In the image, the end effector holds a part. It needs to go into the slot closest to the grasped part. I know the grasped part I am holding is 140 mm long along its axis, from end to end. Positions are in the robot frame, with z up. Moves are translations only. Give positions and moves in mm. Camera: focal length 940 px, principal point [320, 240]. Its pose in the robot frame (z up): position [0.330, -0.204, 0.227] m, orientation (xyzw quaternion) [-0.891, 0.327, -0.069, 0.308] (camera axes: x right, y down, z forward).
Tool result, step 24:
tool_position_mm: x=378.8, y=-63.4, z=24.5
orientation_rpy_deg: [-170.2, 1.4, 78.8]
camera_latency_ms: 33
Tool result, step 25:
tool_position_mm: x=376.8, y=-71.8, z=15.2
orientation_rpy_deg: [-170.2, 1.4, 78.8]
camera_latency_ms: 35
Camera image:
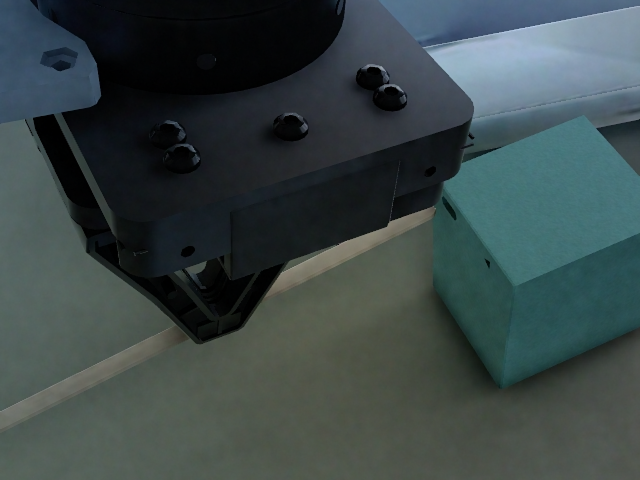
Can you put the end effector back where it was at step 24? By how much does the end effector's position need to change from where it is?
x=2.0, y=8.4, z=9.3
